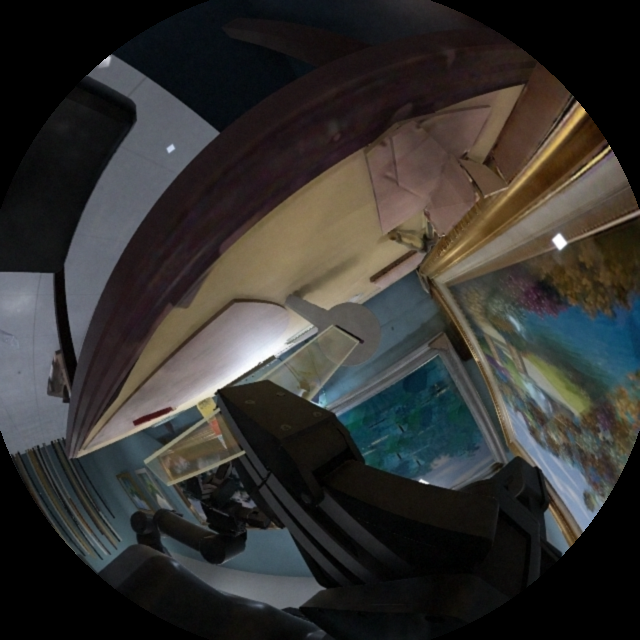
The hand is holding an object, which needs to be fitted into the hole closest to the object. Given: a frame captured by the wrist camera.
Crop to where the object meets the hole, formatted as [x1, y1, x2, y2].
[280, 270, 400, 390]
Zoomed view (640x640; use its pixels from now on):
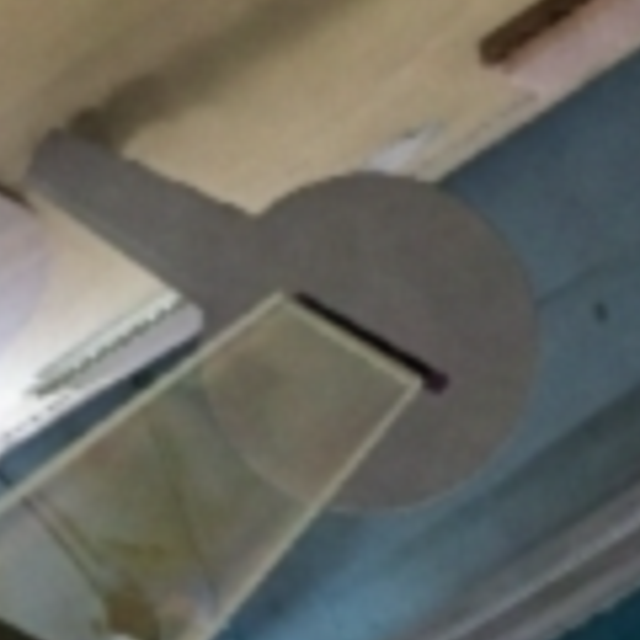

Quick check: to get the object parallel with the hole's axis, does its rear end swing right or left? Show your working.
Leading end at (351, 339)
50 mm back along its center line: (251, 437)
If it were straight, that would be at (336, 349)
The difference has a component of 86.3 px left
At about 7.51 px/mm, that's 86.3 / 7.51 = 11.5 mm
Its rear end leans asin(11.5 / 50) = 13° that way, so its leading end points right
Answer: Right

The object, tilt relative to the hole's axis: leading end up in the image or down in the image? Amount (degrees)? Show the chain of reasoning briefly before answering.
Leading end at (351, 339)
50 mm back along its center line: (251, 437)
If it were straight, that would be at (336, 349)
The difference has a component of 90.8 px down in the image
At about 7.51 px/mm, that's 90.8 / 7.51 = 12.1 mm
Its rear end leans asin(12.1 / 50) = 14° that way, so its leading end points up in the image
Answer: Up, 14°

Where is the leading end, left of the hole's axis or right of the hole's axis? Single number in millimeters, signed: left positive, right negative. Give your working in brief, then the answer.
Leading end at (351, 339), hole at (369, 343)
Gap along the axis ≈ 33.7 mm
Pushed straight in, it lands at (358, 335)
Its miss has a component of 11.0 px left
Scale that way ≈ 5.04 px/mm
Offset = 11.0 / 5.04 = 2.2 mm
Answer: 2.2

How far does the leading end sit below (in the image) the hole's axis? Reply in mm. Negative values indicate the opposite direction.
-1.7

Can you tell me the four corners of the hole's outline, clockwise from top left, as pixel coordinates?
(308, 298), (439, 373), (429, 389), (298, 314)

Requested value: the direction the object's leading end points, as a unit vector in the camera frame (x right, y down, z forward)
[0.37, -0.21, 0.91]

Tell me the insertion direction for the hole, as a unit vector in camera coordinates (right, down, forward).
[0.15, 0.03, 0.99]

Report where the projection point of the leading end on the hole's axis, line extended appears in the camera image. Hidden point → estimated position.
(364, 349)
